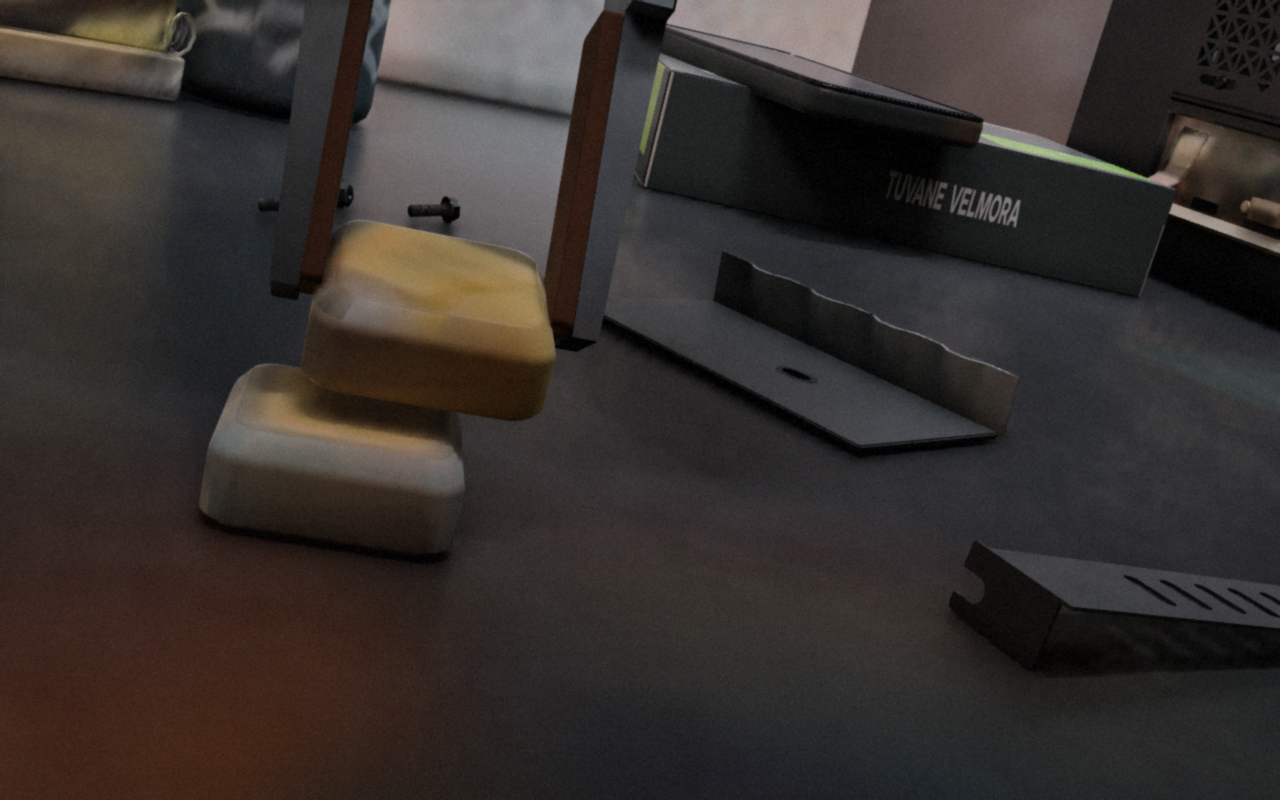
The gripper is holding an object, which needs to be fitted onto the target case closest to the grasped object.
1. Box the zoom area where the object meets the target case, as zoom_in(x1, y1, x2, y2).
zoom_in(0, 60, 670, 730)
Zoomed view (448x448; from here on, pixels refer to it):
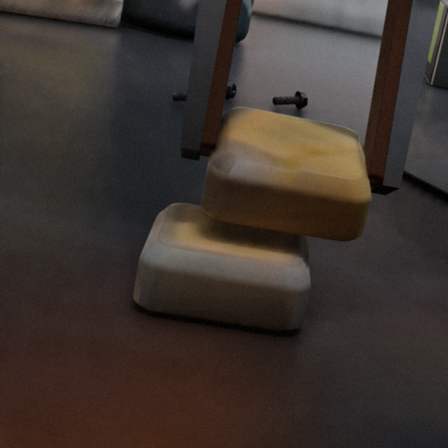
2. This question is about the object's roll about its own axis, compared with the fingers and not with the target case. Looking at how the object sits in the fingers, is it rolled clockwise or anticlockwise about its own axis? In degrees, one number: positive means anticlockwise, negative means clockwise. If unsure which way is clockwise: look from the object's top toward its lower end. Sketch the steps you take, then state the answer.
Across its lower end, its midline runs from (205, 182) to (358, 209)
Square in the fingers, that would run from (205, 182) to (358, 209)
So it's rolled about 0°
Answer: 0
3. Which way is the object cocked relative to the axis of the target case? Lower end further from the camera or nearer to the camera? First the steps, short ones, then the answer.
Lower end at (283, 196)
10 mm back along its center line: (292, 155)
If it were straight, that would be at (292, 152)
The difference has a component of 1.9 px nearer to the camera
At about 1.15 px/mm, that's 1.9 / 1.15 = 1.7 mm
Its top leans asin(1.7 / 10) = 10° that way, so its lower end points further from the camera
Answer: further
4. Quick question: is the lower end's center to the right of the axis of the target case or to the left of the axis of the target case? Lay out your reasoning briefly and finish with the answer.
Lower end at (283, 196), target case at (233, 232)
Gap along the axis ≈ 6.8 mm
Pushed straight on, it lands at (277, 225)
Its miss has a component of 41.7 px to the right
Scale that way ≈ 4.76 px/mm
Offset = 41.7 / 4.76 = 8.8 mm
Answer: right
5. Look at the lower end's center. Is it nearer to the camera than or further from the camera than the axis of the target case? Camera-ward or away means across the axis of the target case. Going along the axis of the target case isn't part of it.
further
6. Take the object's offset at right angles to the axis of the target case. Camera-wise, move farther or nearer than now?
Nearer
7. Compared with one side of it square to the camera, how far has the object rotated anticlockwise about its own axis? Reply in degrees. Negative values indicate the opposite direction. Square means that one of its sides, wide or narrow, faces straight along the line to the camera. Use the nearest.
5
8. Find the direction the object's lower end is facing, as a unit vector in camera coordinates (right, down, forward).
[-0.25, 0.87, 0.43]
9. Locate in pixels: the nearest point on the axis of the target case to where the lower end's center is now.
(239, 201)
